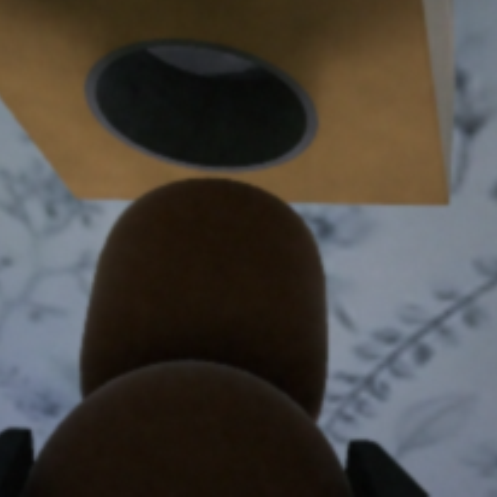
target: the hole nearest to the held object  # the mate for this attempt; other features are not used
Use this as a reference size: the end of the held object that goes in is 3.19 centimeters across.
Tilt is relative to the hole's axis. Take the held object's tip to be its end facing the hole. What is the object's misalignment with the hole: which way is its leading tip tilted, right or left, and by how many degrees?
Left, 3 degrees

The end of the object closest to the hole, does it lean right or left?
It leans left.

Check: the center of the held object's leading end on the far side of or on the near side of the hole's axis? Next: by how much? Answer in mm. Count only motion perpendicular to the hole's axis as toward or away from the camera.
1 mm to the far side

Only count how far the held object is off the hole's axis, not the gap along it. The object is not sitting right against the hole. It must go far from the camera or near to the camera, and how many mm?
Near to the camera, by 1 mm.

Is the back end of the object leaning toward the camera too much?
Yes

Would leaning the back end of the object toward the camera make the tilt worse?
Yes

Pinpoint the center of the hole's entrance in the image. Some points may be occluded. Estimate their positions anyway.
(199, 112)

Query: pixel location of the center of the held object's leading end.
(212, 259)

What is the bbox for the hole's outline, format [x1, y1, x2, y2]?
[95, 45, 306, 167]

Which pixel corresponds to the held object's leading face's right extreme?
(315, 276)

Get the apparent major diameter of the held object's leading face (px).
210

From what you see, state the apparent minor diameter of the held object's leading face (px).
165

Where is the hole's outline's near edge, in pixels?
(209, 49)

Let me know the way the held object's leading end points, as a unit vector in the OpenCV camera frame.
[0.08, -0.53, 0.85]

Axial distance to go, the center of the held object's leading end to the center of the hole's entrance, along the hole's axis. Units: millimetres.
24 mm

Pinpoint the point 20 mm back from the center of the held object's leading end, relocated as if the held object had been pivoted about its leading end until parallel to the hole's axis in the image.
(188, 394)

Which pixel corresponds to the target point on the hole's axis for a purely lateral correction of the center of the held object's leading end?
(172, 248)

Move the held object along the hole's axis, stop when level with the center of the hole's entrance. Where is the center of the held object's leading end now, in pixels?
(236, 123)
